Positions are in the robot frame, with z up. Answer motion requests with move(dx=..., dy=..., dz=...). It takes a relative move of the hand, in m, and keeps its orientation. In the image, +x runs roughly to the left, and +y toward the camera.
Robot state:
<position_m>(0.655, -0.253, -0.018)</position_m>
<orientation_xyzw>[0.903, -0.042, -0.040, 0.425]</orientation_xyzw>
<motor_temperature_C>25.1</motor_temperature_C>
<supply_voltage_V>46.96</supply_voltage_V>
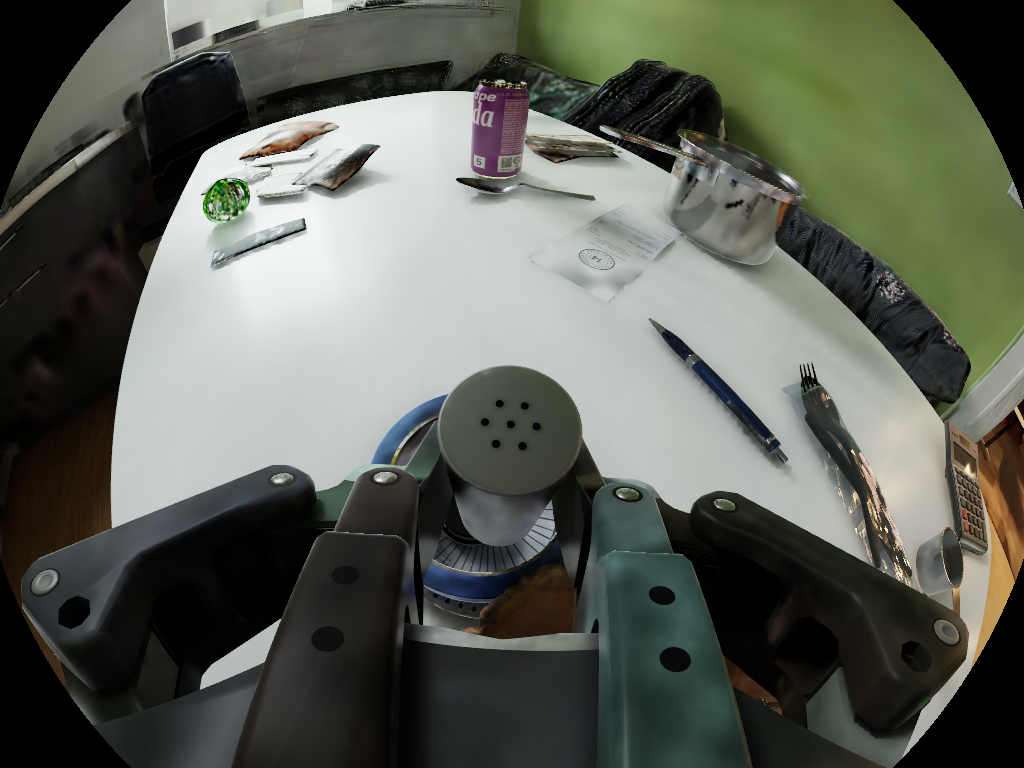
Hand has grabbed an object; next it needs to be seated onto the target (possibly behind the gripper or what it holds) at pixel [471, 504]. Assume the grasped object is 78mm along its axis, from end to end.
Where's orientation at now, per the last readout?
[0.903, -0.042, -0.040, 0.425]
